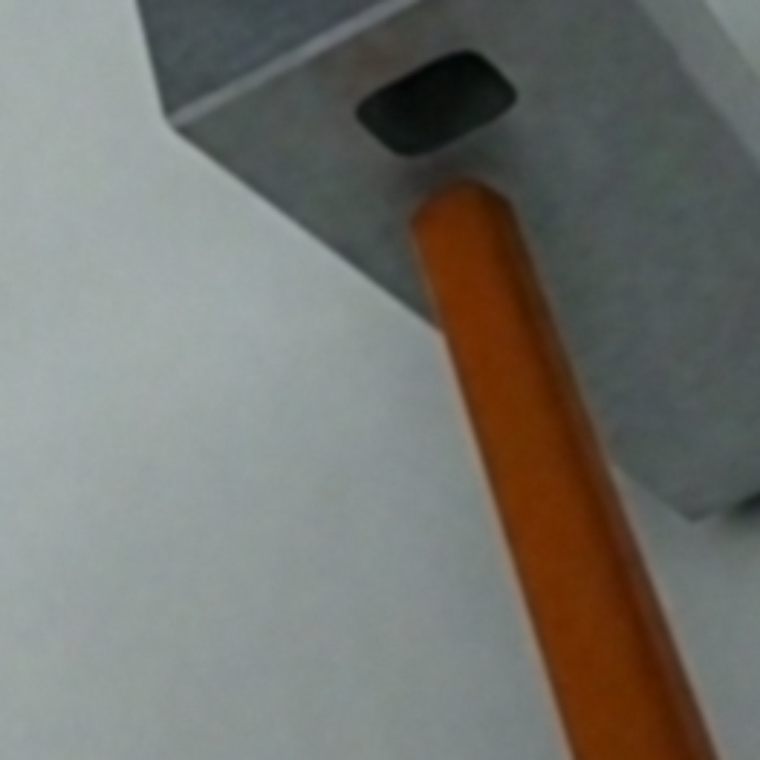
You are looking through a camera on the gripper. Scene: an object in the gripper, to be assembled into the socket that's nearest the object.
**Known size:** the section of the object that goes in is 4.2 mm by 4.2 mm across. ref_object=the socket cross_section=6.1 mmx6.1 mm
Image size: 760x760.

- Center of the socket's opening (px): (437, 105)
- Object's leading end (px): (457, 204)
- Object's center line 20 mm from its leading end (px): (603, 634)
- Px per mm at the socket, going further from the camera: 13.0
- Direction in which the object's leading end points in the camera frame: [-0.29, -0.76, 0.59]
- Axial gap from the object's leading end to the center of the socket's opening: 1 mm
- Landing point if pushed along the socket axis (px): (449, 181)
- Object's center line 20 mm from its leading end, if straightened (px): (602, 637)
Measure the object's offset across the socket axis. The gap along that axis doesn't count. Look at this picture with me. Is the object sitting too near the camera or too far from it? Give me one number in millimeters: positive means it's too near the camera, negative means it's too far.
-6 mm
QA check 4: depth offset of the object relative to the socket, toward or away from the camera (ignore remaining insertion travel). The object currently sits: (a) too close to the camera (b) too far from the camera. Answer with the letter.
b
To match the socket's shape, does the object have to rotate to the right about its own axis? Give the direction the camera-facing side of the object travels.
Yes
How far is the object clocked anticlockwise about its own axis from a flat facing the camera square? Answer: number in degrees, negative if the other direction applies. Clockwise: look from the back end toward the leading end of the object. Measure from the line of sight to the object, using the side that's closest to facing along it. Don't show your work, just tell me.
22.6
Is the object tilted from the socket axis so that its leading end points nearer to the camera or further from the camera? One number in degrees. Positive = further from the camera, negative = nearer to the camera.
0.8
